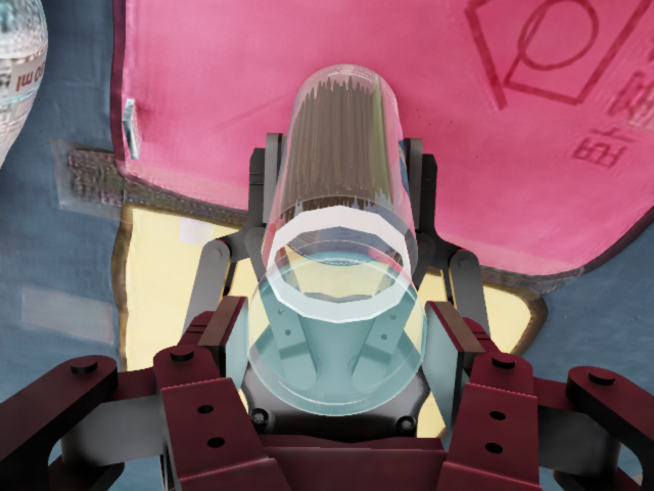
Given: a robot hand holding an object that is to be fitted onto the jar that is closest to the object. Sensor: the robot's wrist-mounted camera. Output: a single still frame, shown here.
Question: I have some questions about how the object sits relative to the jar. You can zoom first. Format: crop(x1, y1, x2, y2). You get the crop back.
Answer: crop(250, 170, 500, 420)
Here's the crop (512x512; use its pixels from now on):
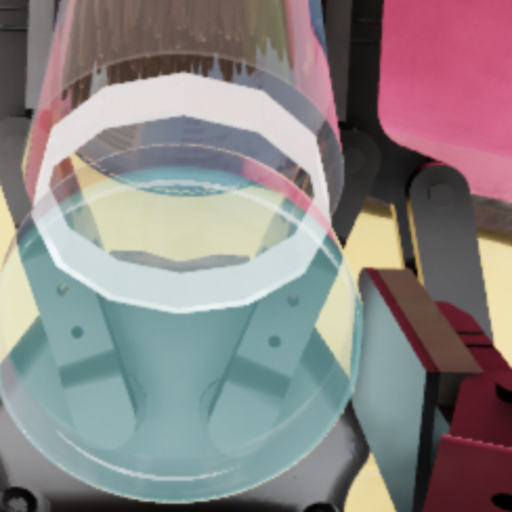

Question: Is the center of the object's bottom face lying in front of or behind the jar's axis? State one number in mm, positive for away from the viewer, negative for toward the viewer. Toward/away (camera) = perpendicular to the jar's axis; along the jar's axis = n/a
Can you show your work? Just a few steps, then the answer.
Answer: Leading end at (174, 309), jar at (180, 221)
Gap along the axis ≈ 14.8 mm
Pushed straight on, it lands at (177, 238)
Its miss has a component of 17.5 px away from the viewer
Scale that way ≈ 4.17 px/mm
Offset = 17.5 / 4.17 = 4.2 mm
Answer: 4.2

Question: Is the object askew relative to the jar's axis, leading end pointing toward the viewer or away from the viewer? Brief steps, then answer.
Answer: If it were straight, the object would be seen about 51° from end-on
It's seen about 27° from end-on
Its tail end leans 51 - 27 = 24° toward the viewer, so its leading end points away from the viewer
Answer: Away

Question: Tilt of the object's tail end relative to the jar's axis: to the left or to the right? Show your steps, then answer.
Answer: Leading end at (174, 309)
10 mm back along its center line: (175, 341)
If it were straight, that would be at (172, 362)
The difference has a component of 2.8 px to the right
At about 6.83 px/mm, that's 2.8 / 6.83 = 0.4 mm
Its tail end leans asin(0.4 / 10) = 2° that way, so its leading end points to the left
Answer: Right

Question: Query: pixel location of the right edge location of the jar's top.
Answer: (328, 228)

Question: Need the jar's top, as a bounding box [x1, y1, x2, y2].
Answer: [33, 110, 328, 313]

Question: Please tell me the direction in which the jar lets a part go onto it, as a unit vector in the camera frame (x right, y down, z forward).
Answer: [0.05, -0.68, 0.73]

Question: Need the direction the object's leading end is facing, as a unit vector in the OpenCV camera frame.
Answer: [-0.01, -0.32, 0.95]

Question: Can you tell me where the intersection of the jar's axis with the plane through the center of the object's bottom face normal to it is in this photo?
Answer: (177, 292)
